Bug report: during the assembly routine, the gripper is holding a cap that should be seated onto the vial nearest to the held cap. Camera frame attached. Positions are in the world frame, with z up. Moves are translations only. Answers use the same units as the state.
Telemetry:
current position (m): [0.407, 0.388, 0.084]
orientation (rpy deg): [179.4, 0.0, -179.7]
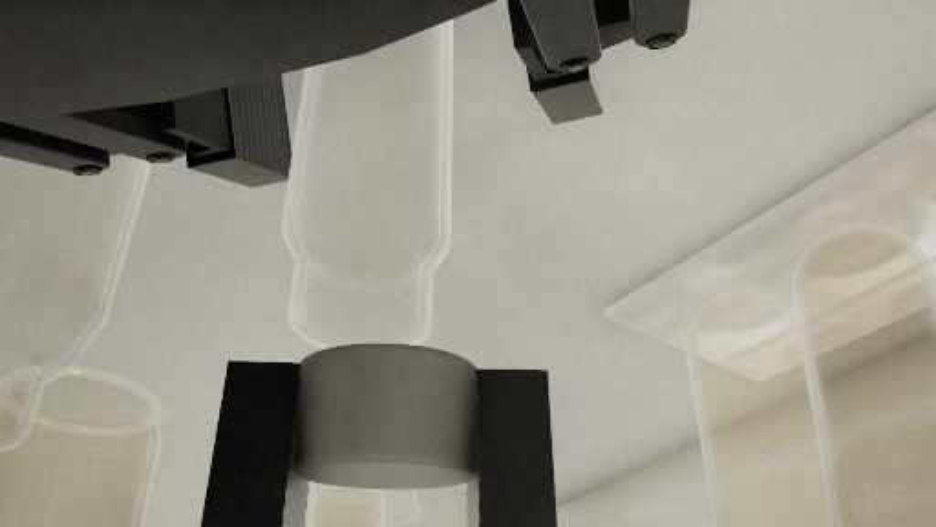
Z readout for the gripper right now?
0.084 m
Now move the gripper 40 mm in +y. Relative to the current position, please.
[0.000, 0.040, 0.000]
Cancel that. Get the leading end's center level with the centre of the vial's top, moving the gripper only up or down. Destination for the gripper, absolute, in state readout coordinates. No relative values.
[0.407, 0.388, 0.081]
